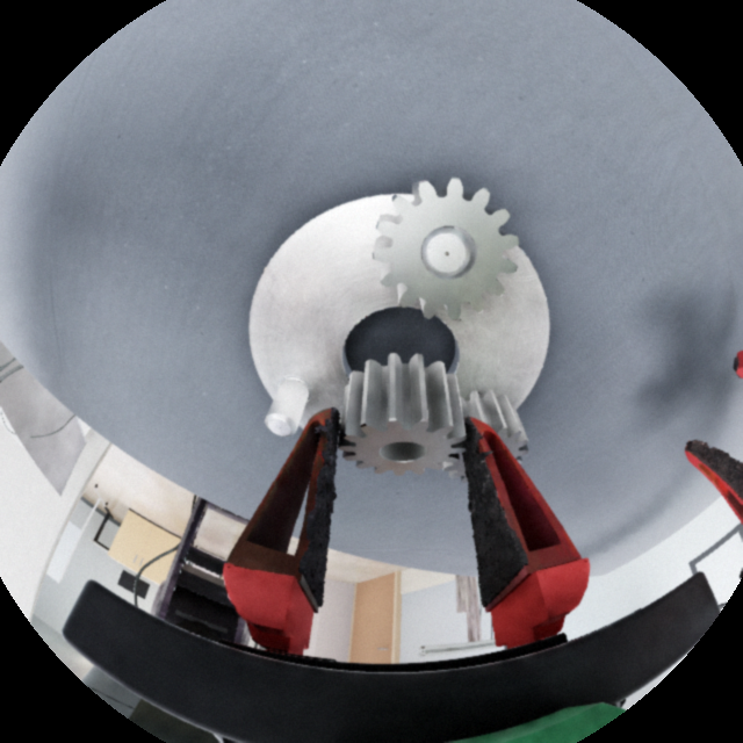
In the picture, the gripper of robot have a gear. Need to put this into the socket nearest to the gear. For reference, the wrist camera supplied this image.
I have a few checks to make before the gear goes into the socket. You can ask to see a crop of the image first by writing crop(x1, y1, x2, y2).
crop(280, 250, 520, 490)
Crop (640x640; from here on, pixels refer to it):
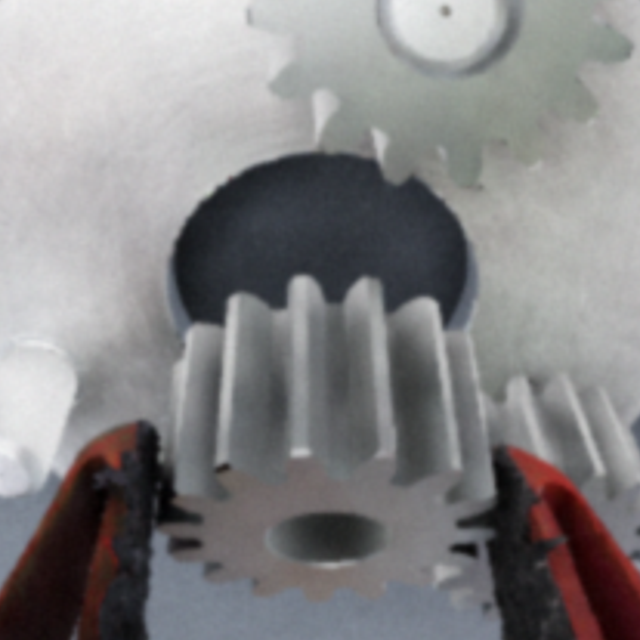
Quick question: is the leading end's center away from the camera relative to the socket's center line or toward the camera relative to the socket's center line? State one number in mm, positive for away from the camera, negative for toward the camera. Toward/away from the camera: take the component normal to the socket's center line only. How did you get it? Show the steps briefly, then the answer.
Leading end at (325, 379), socket at (322, 298)
Gap along the axis ≈ 20.6 mm
Pushed straight in, it lands at (322, 298)
Its miss has a component of 0.1 px away from the camera
Scale that way ≈ 5.13 px/mm
Offset = 0.1 / 5.13 = 0.0 mm
=> 0.0
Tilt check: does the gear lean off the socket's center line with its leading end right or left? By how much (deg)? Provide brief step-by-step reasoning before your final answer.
Leading end at (325, 379)
20 mm back along its center line: (328, 505)
If it were straight, that would be at (329, 483)
The difference has a component of 1.7 px left
At about 8.07 px/mm, that's 1.7 / 8.07 = 0.2 mm
Its rear end leans asin(0.2 / 20) = 1° that way, so its leading end points right
=> right, 1°
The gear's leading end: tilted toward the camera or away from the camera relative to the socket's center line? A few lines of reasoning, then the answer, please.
Leading end at (325, 379)
20 mm back along its center line: (328, 505)
If it were straight, that would be at (329, 483)
The difference has a component of 24.6 px away from the camera
At about 5.37 px/mm, that's 24.6 / 5.37 = 4.6 mm
Its rear end leans asin(4.6 / 20) = 13° that way, so its leading end points toward the camera
=> toward
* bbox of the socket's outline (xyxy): [167, 155, 476, 414]
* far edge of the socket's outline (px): (326, 415)
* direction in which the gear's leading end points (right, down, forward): [0.05, -0.75, 0.66]
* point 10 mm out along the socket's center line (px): (324, 334)
